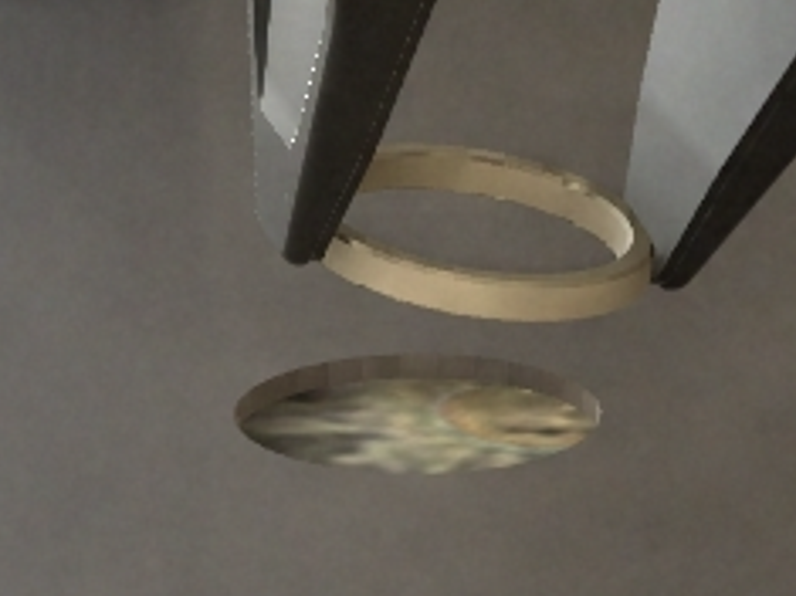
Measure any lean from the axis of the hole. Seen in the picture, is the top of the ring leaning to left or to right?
right

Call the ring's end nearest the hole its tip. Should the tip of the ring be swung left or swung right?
It should be swung right.

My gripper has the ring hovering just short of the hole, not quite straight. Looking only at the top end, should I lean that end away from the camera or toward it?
Away from the camera.

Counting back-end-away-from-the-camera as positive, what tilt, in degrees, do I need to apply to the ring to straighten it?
4 degrees

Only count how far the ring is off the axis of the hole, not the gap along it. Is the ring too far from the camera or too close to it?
Too far from the camera, by 4 mm.

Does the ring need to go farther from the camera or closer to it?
Closer to the camera, by 4 mm.

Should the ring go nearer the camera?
Yes

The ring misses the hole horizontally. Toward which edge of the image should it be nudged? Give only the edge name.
left

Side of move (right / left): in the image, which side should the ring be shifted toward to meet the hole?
Left
